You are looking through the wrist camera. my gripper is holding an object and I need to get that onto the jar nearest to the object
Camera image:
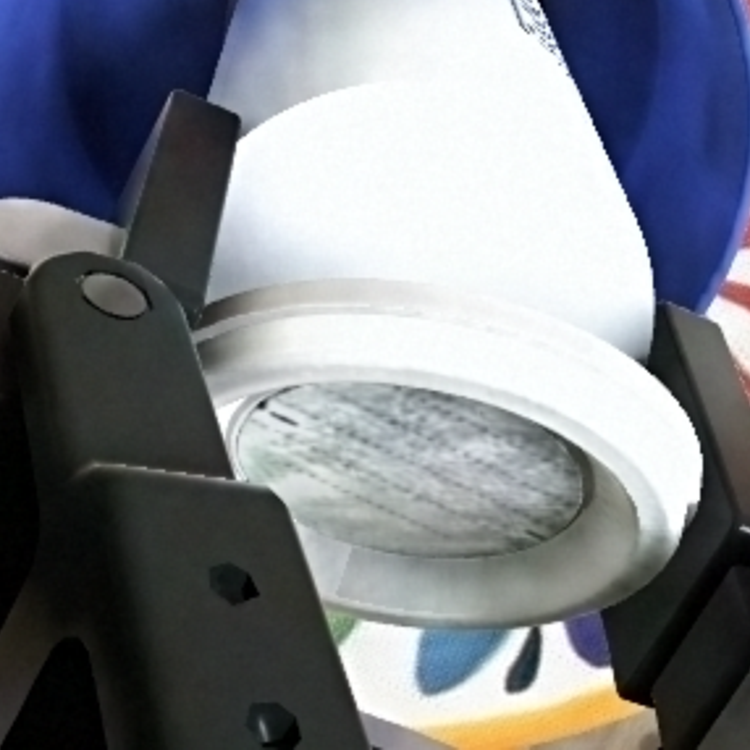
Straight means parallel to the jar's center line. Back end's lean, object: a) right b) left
b
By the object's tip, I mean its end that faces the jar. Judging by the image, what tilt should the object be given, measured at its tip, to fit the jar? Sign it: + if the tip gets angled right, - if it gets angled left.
-12.2°
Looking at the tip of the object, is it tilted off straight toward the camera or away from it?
Toward
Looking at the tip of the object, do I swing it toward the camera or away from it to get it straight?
Away
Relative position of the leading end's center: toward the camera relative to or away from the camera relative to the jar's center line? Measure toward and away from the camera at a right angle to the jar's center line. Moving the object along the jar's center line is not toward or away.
away
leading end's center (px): [413, 447]
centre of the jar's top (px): [405, 323]
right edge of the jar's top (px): [658, 302]
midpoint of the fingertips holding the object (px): [411, 276]
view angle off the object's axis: 61.3°
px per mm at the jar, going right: 10.3
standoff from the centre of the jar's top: 16.6 mm
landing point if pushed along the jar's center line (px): [407, 358]
